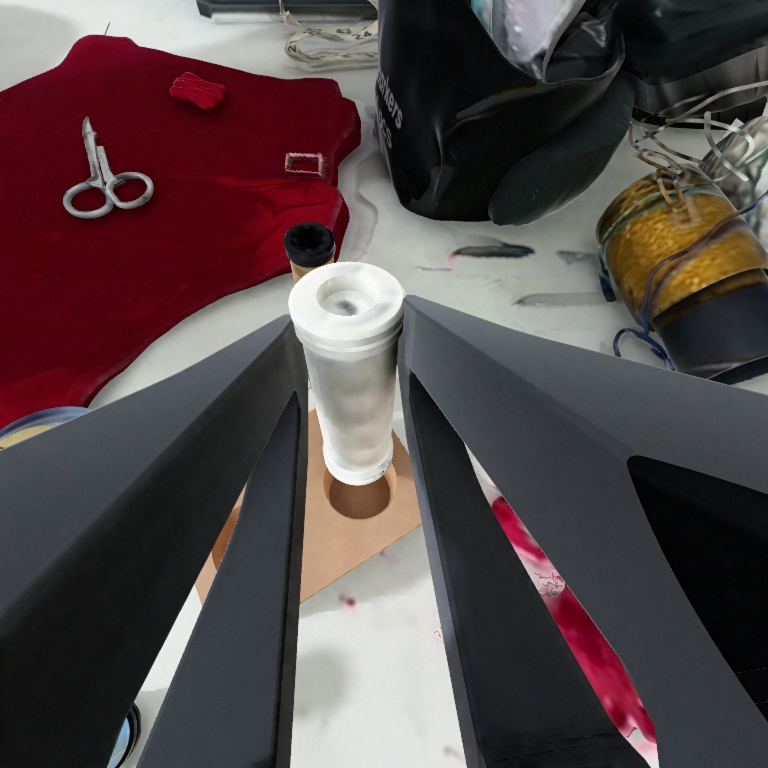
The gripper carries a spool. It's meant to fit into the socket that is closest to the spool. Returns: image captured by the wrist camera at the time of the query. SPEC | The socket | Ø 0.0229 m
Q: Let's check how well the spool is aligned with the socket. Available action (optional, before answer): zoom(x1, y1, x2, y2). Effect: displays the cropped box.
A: zoom(190, 240, 540, 590)
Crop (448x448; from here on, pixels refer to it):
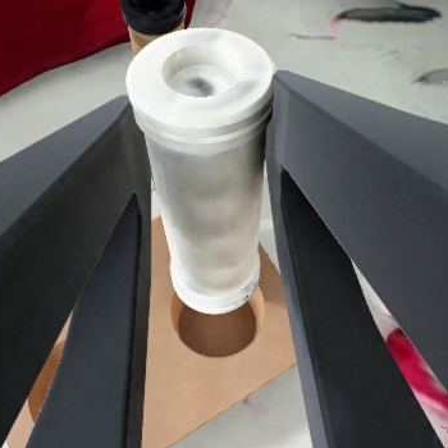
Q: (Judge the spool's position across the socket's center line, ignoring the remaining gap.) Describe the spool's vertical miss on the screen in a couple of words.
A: Too far up
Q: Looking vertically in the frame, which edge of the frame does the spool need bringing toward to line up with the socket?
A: The bottom edge
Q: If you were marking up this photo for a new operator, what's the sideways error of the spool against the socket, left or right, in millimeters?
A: Left, 1 mm
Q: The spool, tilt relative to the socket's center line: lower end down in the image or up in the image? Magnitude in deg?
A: Down, 12 deg
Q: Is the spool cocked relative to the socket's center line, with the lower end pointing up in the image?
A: No
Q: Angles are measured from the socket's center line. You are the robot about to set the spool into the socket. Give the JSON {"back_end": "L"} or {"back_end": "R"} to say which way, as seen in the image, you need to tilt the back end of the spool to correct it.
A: {"back_end": "R"}
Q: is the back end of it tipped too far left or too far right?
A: left
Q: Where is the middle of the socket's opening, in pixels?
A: (218, 308)
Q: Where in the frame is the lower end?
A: (216, 273)
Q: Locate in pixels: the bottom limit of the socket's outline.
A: (216, 357)
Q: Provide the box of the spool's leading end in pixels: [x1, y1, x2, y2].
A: [172, 236, 259, 315]
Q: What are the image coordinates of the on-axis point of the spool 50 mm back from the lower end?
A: (204, 109)
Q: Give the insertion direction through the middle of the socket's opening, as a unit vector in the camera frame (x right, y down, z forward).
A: [-0.07, 0.43, 0.90]
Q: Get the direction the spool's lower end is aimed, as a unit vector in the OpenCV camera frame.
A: [-0.02, 0.61, 0.79]
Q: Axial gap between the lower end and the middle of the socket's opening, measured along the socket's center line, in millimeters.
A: Hard to tell from nearly end-on: probably 5 to 18 mm. A side view would help.
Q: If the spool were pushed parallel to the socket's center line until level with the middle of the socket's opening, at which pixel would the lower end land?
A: (215, 287)
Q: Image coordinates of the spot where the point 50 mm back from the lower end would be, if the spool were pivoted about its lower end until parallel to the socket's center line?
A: (217, 173)
